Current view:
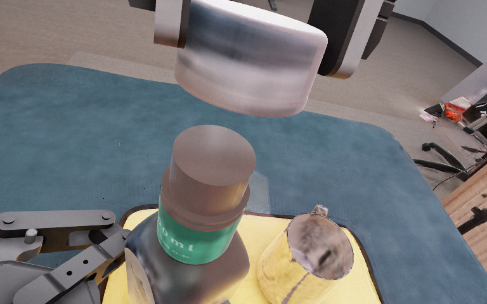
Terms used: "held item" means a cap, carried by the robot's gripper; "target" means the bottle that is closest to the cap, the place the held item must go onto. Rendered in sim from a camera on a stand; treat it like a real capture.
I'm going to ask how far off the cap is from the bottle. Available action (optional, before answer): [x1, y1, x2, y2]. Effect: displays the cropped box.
[130, 0, 420, 290]
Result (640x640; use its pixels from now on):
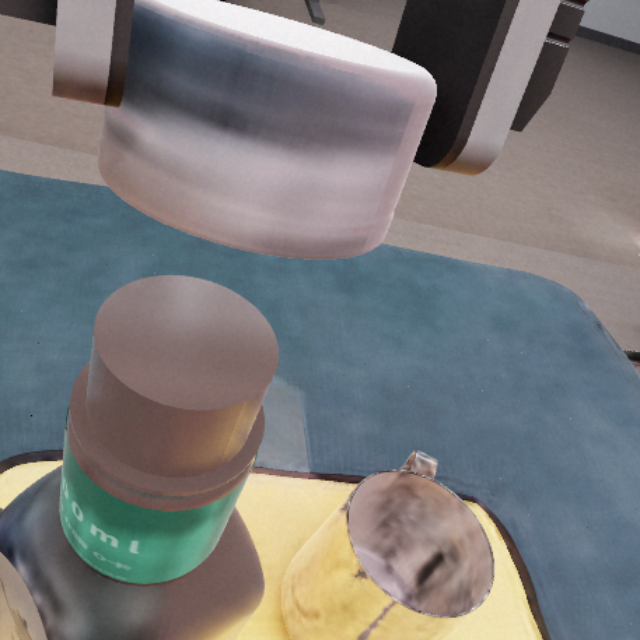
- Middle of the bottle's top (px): (189, 335)
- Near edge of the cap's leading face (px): (229, 249)
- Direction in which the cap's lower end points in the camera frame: [-0.24, 0.82, 0.51]
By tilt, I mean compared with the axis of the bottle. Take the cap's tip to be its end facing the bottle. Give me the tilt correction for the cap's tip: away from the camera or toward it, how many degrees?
Away from the camera, 11°
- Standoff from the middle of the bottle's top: 29.9 mm
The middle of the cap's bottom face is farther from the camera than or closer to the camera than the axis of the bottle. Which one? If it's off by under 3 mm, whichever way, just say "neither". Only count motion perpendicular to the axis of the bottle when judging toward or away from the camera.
neither
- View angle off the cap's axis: 72 degrees
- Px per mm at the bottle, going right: 5.9
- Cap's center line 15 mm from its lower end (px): (273, 78)
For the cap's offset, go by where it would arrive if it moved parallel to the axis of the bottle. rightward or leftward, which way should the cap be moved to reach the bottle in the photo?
leftward
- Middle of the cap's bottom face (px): (245, 192)
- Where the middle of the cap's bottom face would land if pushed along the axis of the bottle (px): (200, 344)
